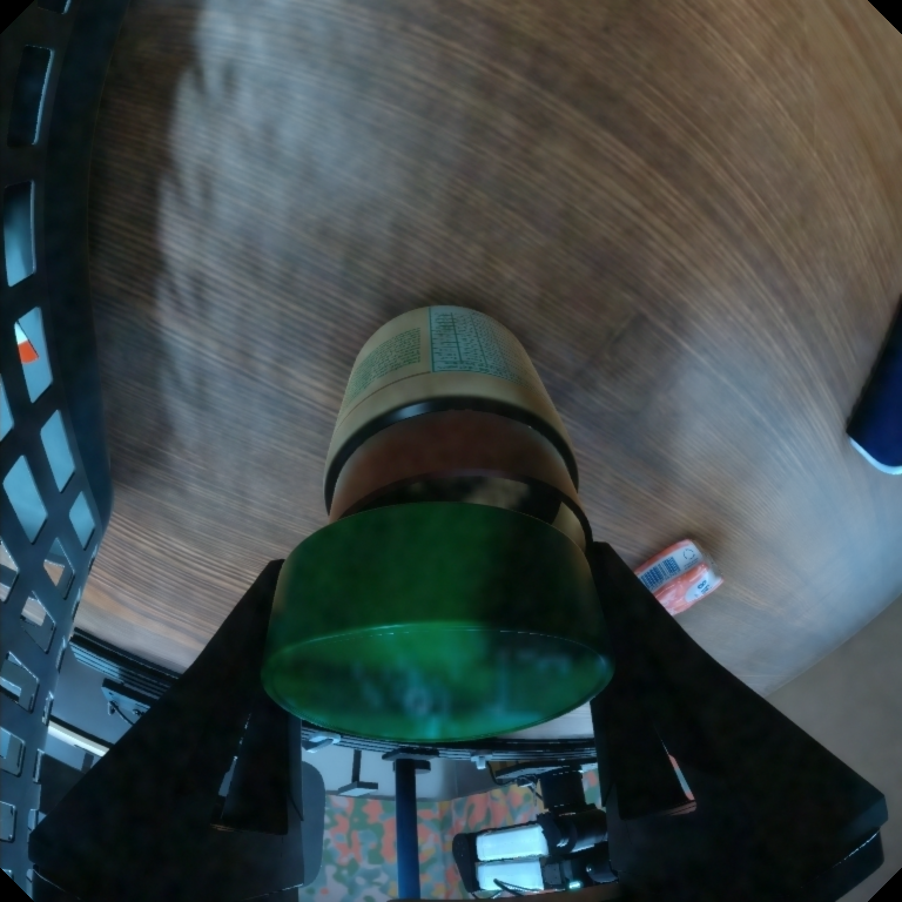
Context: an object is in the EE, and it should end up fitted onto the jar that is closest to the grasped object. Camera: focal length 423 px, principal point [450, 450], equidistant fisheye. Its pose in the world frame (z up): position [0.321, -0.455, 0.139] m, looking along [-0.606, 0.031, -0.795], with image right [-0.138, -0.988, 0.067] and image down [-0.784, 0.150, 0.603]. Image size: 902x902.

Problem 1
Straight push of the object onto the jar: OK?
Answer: Not yet. Shift the object 5.7 mm right and 2.9 mm closer to the camera. Then slide it straight on.
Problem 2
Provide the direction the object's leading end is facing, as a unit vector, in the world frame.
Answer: [0.01, -0.01, -1.00]
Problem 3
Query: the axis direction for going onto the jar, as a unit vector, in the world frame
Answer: [0.00, 0.00, -1.00]
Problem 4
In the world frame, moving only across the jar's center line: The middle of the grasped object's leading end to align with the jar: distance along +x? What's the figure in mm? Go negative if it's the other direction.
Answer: 2.3
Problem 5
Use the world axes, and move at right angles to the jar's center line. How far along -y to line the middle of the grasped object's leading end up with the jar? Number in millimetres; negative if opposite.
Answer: 5.9
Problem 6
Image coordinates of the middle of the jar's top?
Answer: [459, 573]
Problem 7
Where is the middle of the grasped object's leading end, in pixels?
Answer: [435, 611]
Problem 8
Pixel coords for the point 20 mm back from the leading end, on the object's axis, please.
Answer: [439, 700]
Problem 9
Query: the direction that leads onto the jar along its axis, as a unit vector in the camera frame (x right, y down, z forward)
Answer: [-0.07, -0.60, 0.80]
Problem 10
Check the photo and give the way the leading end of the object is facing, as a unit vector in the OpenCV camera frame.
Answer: [-0.06, -0.61, 0.79]
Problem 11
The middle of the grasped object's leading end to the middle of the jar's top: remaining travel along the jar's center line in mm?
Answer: 7.4 mm
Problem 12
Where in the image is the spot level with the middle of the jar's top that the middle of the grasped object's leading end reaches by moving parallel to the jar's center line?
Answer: [434, 583]
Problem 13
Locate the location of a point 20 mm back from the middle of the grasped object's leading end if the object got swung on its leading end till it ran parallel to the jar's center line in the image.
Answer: [440, 700]
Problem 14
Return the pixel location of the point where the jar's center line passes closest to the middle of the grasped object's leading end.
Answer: [462, 602]
